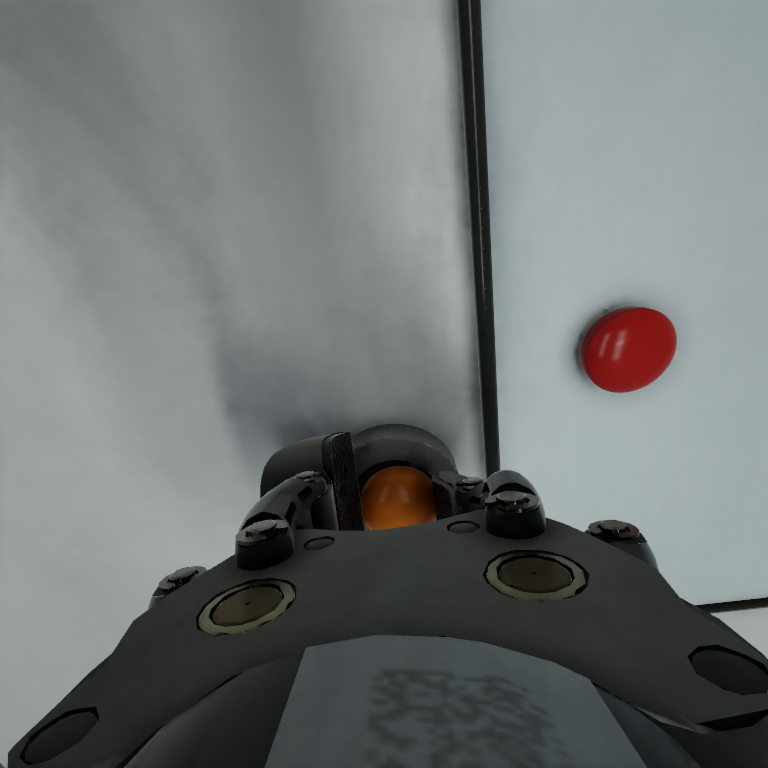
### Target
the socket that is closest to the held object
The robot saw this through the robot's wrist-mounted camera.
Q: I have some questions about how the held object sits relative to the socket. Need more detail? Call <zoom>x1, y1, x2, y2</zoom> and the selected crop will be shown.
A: <zoom>320, 400, 500, 580</zoom>
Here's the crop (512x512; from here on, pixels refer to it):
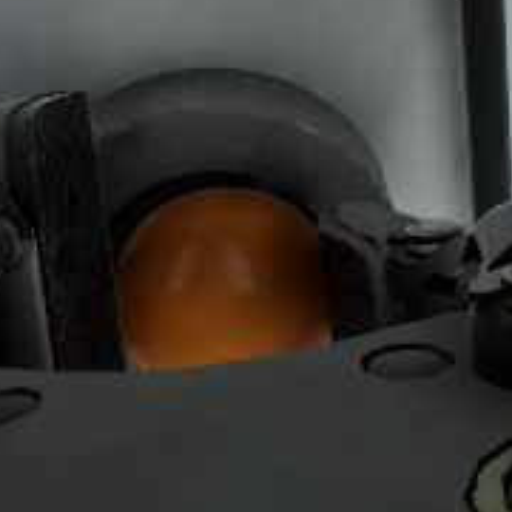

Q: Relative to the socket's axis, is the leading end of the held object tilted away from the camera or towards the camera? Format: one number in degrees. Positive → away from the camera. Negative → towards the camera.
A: 1

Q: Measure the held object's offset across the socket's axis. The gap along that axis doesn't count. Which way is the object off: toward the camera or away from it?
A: Toward the camera, 1.6 mm.
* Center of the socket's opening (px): (212, 273)
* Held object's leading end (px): (224, 275)
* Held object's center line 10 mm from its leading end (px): (228, 325)
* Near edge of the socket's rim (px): (205, 171)
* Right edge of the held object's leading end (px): (331, 268)
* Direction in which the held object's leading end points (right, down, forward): [-0.02, -0.39, 0.92]
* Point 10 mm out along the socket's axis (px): (215, 323)
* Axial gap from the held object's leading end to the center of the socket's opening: 2.5 mm
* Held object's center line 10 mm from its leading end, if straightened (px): (228, 326)
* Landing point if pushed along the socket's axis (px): (223, 263)
